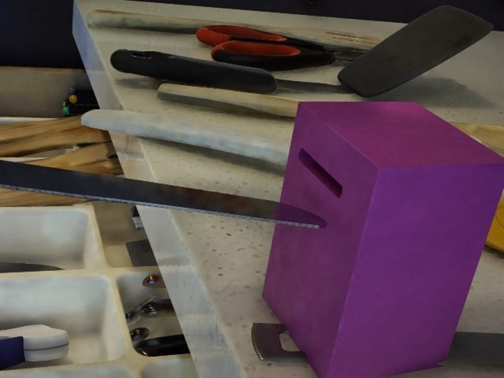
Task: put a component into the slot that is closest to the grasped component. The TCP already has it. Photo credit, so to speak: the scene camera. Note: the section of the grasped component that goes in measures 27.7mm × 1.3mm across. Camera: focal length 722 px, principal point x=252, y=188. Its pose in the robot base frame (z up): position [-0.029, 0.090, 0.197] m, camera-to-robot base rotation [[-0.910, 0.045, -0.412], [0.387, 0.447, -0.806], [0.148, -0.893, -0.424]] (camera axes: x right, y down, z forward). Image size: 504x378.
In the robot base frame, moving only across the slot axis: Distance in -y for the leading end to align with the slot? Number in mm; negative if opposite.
13.9
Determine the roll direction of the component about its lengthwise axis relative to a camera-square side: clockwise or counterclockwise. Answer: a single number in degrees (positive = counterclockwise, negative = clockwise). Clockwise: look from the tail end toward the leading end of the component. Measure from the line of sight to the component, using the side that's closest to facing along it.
-12.7
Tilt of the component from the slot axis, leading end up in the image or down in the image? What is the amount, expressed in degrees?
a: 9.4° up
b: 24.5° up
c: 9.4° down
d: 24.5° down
c
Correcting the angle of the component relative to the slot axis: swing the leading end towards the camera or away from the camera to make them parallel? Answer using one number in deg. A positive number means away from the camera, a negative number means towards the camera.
-11.4
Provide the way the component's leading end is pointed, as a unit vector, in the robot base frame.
[-0.97, -0.09, -0.24]
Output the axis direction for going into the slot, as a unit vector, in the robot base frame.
[-1.00, 0.00, 0.00]
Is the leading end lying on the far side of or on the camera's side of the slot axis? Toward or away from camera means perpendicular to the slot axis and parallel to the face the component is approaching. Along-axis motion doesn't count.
Camera's side
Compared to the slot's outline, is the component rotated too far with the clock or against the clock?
against
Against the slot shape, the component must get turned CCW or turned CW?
CW
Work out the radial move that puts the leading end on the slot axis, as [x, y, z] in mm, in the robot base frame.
[0.0, -13.9, 9.4]
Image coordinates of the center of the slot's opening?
x=319, y=172
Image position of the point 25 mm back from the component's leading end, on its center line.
x=255, y=208
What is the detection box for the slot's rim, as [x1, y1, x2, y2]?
[298, 147, 341, 198]
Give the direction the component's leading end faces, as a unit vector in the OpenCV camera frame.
[0.81, 0.13, 0.57]
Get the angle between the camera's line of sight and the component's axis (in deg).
49.7
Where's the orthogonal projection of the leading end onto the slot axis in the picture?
x=302, y=173
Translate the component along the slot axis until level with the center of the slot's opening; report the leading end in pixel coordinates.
x=333, y=215
